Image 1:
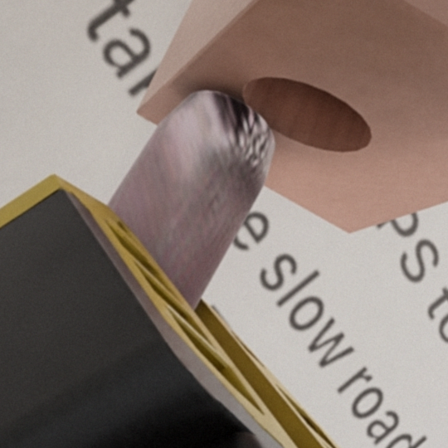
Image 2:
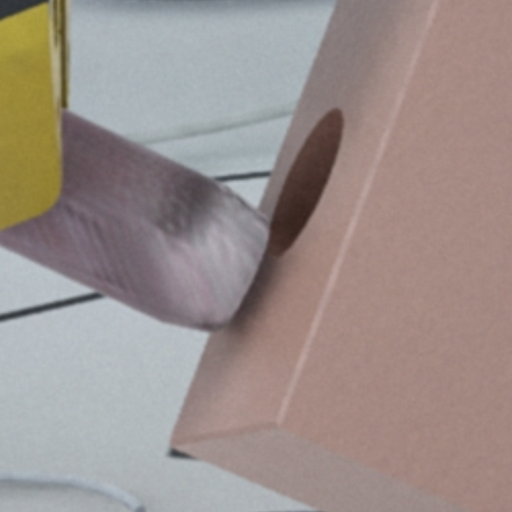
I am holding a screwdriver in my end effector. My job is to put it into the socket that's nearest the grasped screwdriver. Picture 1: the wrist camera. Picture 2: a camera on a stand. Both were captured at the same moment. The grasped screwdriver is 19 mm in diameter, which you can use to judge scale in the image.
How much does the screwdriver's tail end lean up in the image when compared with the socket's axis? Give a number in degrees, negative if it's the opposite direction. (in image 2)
1.4

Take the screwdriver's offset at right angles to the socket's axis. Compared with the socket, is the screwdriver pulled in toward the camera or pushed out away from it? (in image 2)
Pushed out

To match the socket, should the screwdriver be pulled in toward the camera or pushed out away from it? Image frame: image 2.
Pulled in

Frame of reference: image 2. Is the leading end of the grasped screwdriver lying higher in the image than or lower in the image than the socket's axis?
Lower

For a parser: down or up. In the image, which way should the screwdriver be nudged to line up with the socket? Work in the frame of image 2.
up

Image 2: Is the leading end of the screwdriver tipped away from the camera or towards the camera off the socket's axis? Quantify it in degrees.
Towards, 7.3 degrees
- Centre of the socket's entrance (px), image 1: (305, 115)
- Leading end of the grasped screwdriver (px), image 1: (234, 115)
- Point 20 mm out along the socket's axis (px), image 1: (256, 233)
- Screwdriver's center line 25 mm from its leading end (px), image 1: (158, 242)
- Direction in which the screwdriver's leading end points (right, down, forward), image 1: [0.49, -0.73, 0.47]
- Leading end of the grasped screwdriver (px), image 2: (252, 281)
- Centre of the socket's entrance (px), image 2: (305, 182)
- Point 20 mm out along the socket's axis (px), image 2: (162, 119)
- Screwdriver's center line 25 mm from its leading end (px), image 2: (74, 196)
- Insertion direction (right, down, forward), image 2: [0.89, 0.40, 0.19]
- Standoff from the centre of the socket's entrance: 0.1 mm
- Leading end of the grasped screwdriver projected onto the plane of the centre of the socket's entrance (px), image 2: (253, 281)
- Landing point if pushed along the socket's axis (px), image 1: (235, 115)

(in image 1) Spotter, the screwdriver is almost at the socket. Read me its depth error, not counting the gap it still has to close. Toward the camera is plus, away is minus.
-10.6 mm

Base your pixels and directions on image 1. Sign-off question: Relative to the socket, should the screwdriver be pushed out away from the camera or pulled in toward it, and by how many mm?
In toward the camera, 10.6 mm

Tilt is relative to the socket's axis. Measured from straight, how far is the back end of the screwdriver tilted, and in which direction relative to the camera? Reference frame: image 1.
4.6°, toward the camera

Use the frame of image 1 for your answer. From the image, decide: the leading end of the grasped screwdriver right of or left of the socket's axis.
Left

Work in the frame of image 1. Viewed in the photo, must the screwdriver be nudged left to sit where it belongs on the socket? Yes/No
No
